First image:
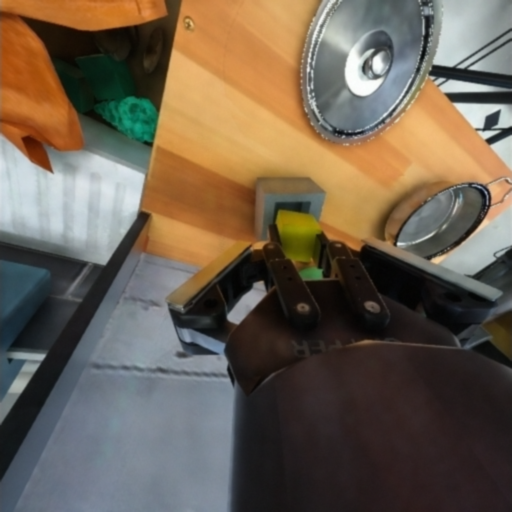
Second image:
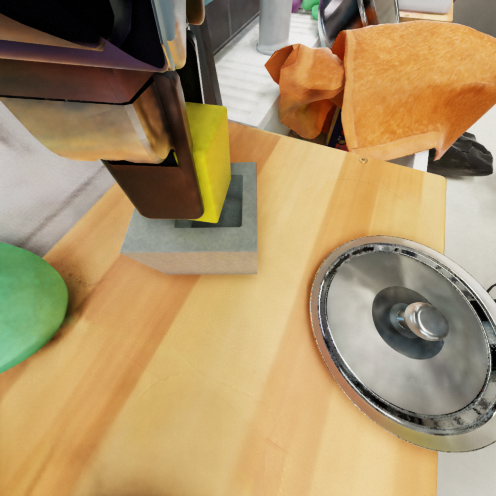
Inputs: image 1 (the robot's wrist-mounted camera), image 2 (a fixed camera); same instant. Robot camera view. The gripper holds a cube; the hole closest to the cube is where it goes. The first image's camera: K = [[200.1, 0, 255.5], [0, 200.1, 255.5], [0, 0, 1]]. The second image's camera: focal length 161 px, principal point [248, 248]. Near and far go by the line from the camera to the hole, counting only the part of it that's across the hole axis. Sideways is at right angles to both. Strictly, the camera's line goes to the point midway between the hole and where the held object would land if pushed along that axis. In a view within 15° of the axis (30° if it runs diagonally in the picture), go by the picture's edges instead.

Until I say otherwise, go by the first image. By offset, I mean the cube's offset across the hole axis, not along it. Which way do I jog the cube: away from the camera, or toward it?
toward
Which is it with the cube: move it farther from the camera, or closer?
Move it closer to the camera, 5.8 mm.
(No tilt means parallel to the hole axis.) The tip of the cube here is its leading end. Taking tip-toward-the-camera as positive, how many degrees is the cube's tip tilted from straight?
-8 degrees
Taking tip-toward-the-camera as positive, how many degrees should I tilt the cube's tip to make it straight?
8 degrees
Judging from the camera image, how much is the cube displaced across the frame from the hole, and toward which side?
3.2 mm toward the left
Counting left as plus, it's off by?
3.2 mm
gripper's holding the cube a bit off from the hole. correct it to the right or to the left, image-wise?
to the right
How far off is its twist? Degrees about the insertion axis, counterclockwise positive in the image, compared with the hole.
-8
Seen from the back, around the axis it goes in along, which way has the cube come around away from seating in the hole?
Clockwise
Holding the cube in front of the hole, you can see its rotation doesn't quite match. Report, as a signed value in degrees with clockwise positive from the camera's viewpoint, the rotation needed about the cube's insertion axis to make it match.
-8 degrees
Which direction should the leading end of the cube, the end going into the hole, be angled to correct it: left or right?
left
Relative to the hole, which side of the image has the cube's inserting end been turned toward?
Right
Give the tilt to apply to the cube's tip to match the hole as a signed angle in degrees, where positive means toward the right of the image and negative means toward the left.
-4°
